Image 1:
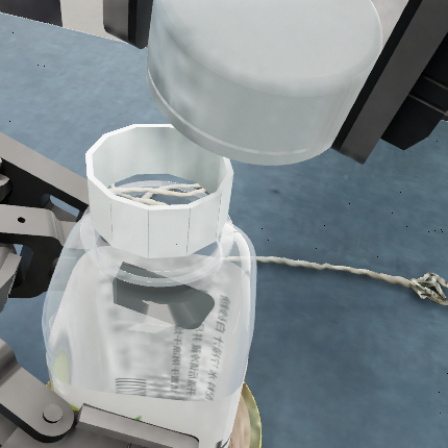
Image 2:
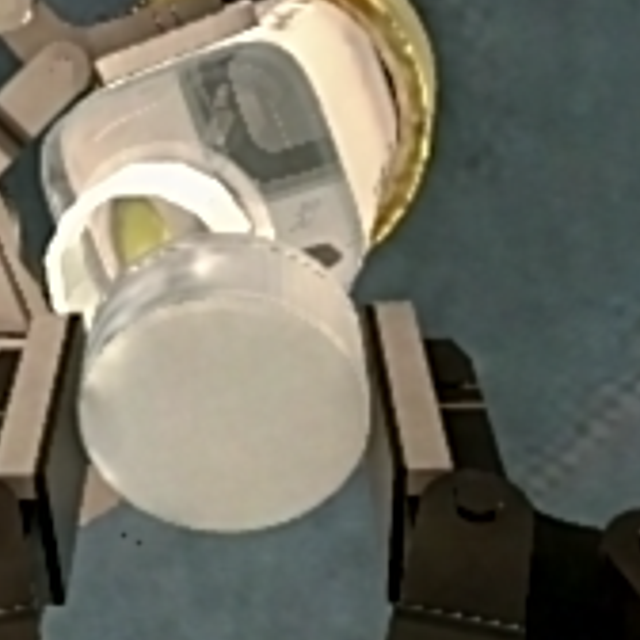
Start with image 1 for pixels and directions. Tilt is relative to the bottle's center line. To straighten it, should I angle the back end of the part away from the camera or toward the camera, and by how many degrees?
Away from the camera, 13.2 degrees

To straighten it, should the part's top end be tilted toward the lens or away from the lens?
Away from the lens, 13.2 degrees.

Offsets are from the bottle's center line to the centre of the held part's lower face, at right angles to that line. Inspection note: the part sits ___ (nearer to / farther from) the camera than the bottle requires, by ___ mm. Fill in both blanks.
Nearer to, 8 mm

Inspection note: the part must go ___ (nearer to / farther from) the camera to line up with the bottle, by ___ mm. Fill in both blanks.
Farther from, 8 mm

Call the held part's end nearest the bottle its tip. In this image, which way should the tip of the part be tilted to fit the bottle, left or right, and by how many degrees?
Right, 5.4 degrees

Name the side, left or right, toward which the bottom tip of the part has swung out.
left

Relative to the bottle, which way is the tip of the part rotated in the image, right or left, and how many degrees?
Left, 5.4 degrees

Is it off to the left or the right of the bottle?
right
